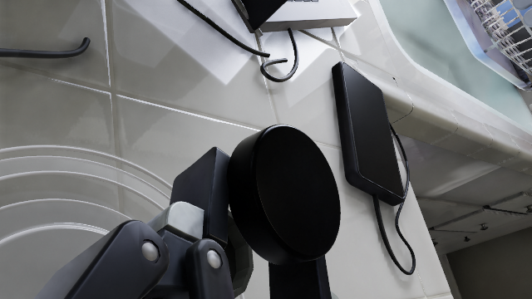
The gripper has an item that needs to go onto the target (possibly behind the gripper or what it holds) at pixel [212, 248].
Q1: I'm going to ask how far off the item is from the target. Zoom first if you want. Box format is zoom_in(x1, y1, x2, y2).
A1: zoom_in(110, 29, 380, 299)
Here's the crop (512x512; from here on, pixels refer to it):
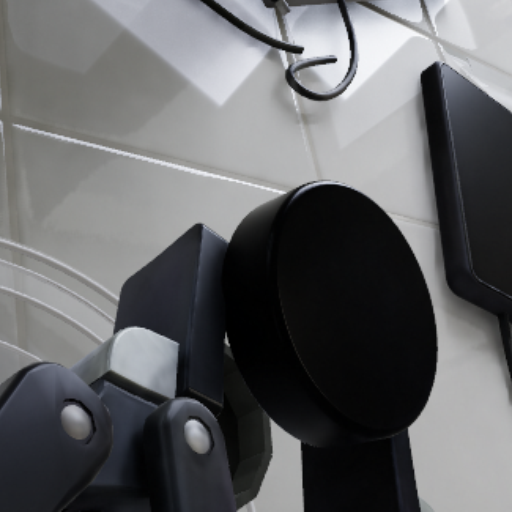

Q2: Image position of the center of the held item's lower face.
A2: [313, 319]

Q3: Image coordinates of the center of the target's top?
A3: [195, 416]

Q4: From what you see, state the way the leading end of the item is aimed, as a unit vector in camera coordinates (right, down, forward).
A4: [-0.73, 0.31, 0.61]

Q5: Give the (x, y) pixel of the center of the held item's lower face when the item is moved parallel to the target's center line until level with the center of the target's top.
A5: [211, 375]

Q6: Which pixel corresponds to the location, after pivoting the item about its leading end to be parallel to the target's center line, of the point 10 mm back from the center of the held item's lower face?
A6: [352, 298]

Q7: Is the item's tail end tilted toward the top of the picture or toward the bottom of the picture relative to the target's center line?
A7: down

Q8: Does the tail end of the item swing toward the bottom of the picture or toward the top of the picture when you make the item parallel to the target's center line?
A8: up

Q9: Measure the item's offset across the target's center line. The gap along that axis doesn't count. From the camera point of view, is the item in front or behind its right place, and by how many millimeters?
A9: Behind, 8.4 mm

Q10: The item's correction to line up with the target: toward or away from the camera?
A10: Toward
